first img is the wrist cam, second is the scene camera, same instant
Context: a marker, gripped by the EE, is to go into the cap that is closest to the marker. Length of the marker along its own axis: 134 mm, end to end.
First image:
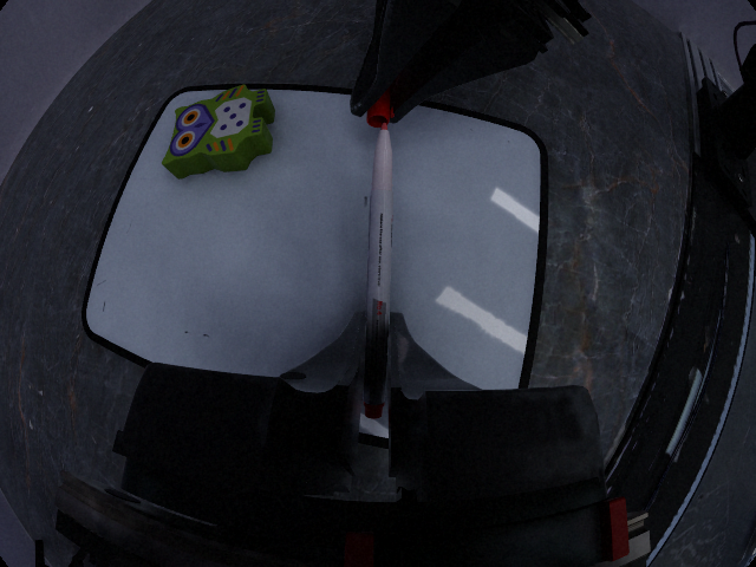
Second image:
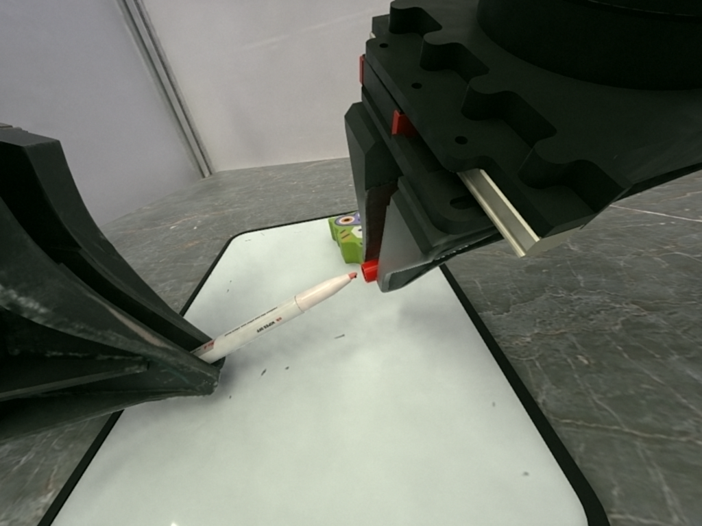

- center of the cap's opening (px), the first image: (377, 121)
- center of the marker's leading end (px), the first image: (384, 122)
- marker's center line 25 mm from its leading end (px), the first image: (382, 174)
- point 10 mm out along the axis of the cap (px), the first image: (377, 138)
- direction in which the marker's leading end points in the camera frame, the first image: [0.04, -1.00, -0.08]
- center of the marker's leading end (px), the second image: (357, 273)
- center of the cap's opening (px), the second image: (363, 273)
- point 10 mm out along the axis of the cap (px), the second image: (345, 279)
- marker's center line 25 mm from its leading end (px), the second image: (313, 297)
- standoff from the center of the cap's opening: 4 mm
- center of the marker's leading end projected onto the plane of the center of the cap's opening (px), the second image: (364, 271)
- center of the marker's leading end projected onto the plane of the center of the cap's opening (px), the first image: (384, 116)

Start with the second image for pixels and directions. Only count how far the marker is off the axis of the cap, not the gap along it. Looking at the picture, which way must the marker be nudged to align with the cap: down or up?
Down

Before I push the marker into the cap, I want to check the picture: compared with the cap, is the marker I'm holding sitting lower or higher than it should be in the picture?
higher

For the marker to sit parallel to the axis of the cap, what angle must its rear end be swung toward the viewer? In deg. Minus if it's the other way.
+8.9

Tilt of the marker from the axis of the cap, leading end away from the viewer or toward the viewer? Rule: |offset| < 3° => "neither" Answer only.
toward

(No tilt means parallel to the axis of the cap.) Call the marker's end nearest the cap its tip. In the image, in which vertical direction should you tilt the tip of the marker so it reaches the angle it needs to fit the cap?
Down

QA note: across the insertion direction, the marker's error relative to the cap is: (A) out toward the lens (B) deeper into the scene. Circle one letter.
A

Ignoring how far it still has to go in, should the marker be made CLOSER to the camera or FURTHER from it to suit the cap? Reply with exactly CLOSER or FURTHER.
FURTHER

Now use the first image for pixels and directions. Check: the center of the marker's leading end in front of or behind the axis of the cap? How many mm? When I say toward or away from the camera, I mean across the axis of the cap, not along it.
in front, 4 mm

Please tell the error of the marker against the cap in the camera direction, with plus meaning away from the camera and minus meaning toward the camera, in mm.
-4 mm

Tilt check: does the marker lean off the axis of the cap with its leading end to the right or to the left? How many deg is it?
right, 0.1°

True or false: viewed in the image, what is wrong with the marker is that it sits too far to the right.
True
